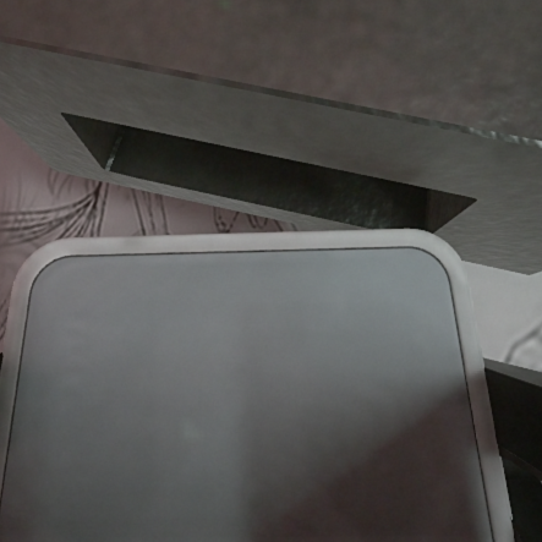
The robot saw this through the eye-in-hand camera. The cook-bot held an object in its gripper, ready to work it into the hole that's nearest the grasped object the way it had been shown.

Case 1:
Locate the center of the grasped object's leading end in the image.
(242, 247)

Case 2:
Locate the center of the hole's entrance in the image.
(259, 182)

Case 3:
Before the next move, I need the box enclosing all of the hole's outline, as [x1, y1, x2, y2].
[59, 111, 479, 240]

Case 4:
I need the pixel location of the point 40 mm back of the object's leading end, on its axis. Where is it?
(245, 521)

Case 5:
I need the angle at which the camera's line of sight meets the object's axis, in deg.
78°

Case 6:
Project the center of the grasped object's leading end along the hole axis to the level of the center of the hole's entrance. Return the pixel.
(257, 185)

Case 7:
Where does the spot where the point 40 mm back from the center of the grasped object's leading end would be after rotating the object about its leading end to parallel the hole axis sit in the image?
(174, 517)

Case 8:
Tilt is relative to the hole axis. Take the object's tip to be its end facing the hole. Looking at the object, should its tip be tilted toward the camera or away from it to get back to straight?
away

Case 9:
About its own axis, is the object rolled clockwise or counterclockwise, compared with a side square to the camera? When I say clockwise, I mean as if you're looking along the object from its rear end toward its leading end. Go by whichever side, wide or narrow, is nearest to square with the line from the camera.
Counterclockwise

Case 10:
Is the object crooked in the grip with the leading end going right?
No

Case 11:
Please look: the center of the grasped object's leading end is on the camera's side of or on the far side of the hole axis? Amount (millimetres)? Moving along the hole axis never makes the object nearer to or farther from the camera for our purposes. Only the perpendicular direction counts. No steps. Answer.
Far side, 1.6 mm

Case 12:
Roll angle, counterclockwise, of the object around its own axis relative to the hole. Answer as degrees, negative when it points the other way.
1

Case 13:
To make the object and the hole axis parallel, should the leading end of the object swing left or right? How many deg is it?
Right, 15°

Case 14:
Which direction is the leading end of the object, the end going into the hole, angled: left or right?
left
